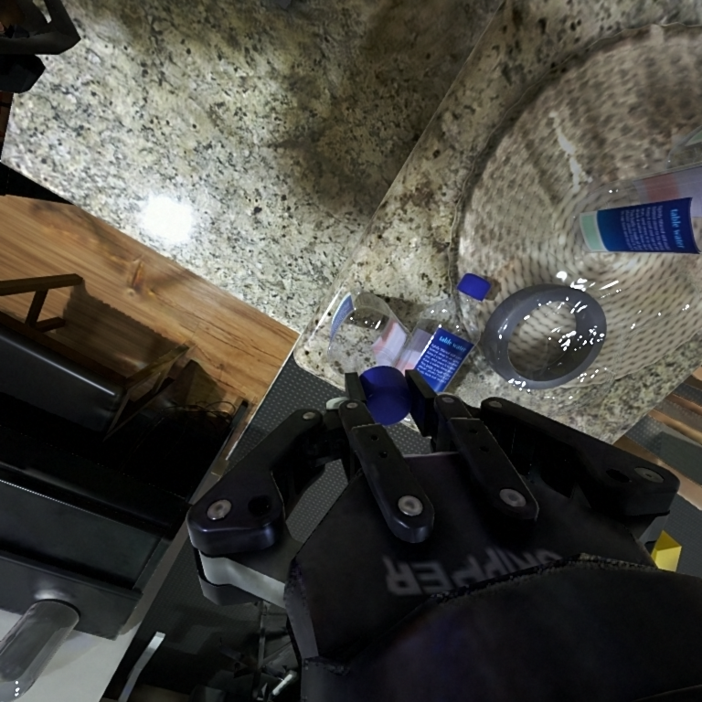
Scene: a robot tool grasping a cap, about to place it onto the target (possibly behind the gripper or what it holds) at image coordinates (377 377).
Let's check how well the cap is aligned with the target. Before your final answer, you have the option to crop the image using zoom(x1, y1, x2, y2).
zoom(340, 340, 440, 440)
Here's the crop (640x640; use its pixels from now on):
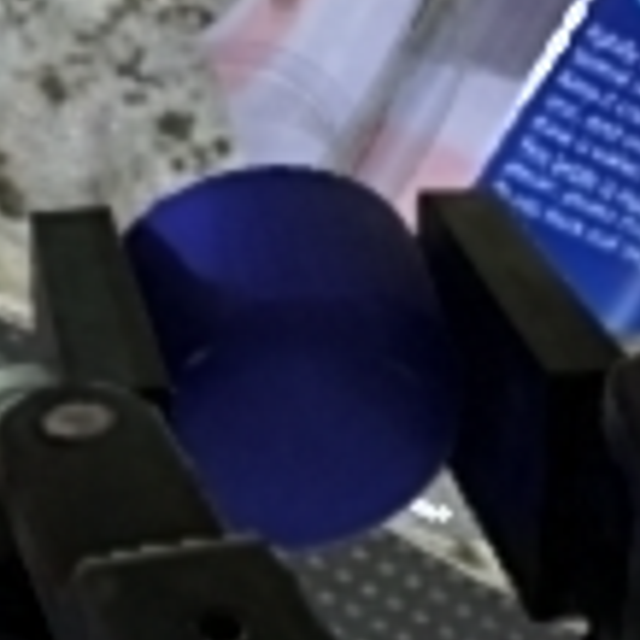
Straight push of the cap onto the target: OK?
Not yet. Tilt the cap's rear end 14° nearer to the camera, pivoting on its leading end. Then slide it straight on.
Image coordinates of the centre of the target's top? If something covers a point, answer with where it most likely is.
[241, 237]
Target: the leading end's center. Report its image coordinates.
[256, 296]
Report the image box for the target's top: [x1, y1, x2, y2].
[114, 120, 367, 349]
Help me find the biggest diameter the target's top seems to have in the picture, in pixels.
254 px
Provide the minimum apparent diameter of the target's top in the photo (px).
226 px
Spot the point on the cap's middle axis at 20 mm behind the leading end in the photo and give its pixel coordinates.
[300, 451]
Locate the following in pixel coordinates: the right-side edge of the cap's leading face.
[419, 252]
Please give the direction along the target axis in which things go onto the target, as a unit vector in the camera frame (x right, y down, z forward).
[-0.03, -0.35, 0.94]
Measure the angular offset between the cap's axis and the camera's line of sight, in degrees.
42°
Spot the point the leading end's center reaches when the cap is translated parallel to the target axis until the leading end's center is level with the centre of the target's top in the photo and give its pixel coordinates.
[240, 239]
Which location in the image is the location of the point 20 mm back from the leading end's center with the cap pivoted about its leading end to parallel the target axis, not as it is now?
[287, 408]
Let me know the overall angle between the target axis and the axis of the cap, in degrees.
14°
